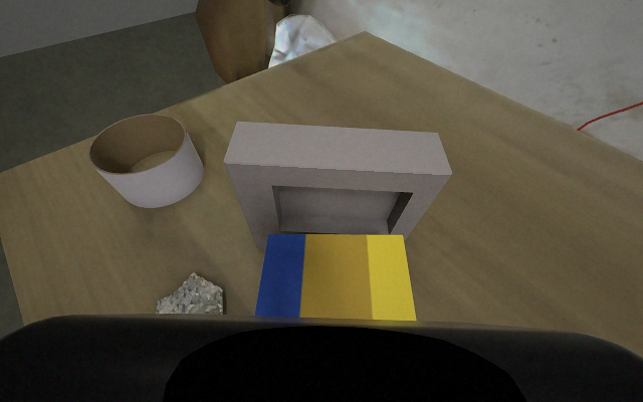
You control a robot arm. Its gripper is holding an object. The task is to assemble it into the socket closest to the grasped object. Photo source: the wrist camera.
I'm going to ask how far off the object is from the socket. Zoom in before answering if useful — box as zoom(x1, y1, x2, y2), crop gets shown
zoom(210, 110, 480, 380)
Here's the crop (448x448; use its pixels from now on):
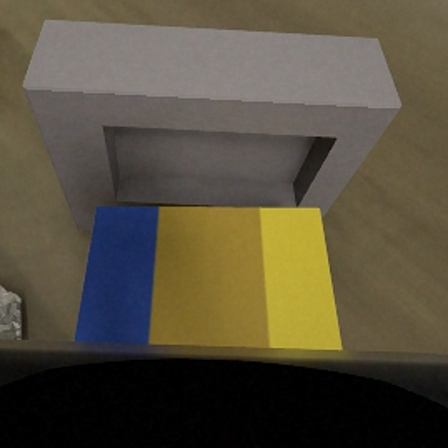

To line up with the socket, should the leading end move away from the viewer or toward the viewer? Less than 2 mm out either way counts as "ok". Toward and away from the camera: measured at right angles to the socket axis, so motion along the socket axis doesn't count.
toward

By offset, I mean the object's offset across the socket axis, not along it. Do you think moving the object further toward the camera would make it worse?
No

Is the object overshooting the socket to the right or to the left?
left

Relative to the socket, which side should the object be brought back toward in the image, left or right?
Right

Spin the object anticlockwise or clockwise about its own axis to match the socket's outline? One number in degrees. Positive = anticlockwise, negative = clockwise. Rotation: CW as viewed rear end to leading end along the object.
-6

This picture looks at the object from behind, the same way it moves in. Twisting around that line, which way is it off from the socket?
Counterclockwise.

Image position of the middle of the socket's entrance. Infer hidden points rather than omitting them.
(212, 173)

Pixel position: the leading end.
(207, 235)

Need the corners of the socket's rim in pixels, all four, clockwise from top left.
(102, 125), (337, 137), (296, 209), (116, 201)

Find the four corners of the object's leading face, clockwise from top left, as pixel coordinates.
(96, 206), (319, 207), (295, 259), (122, 256)

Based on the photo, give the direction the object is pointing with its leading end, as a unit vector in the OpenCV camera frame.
[0.04, -0.83, 0.56]

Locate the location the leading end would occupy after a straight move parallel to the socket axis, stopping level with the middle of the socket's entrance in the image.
(207, 198)

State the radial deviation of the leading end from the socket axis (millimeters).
21.3 mm
